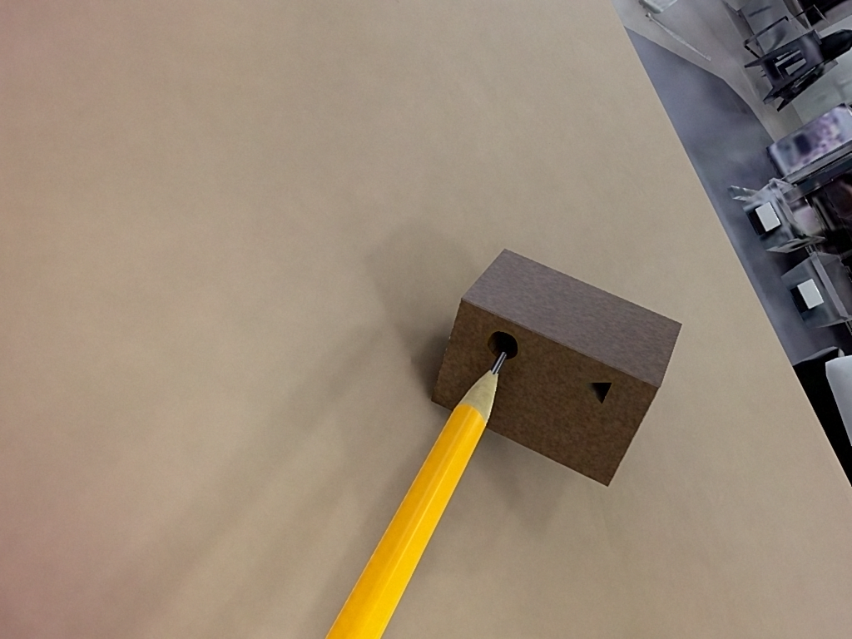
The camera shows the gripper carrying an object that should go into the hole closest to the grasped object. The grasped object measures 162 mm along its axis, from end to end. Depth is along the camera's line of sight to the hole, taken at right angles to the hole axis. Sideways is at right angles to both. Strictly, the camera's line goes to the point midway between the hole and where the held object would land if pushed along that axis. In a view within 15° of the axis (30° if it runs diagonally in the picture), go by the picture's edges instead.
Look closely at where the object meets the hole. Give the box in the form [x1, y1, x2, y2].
[430, 320, 550, 440]
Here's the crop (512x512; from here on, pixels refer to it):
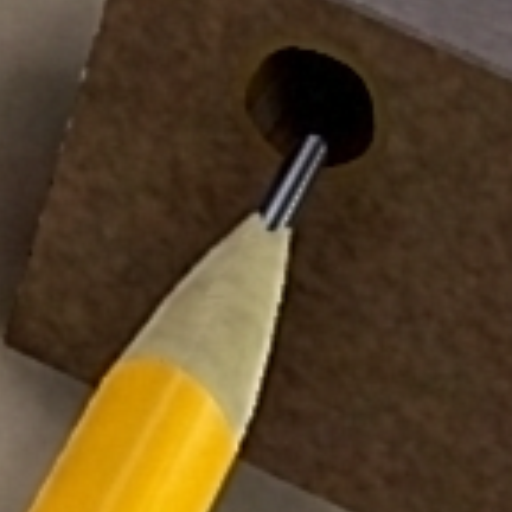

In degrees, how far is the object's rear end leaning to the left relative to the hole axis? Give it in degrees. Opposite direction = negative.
-4

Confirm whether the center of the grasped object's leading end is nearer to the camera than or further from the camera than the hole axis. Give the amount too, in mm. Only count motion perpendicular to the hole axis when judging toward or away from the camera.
further, 1.1 mm

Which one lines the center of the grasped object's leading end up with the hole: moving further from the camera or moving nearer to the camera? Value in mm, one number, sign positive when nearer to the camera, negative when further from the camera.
1.1
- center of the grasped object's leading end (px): (316, 139)
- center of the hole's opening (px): (310, 108)
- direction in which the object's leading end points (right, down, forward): [0.36, -0.49, 0.80]
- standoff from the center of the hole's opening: 0.4 mm
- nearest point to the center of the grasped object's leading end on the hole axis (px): (307, 112)
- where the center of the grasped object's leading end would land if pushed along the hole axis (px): (318, 135)
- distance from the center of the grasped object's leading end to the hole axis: 1.6 mm
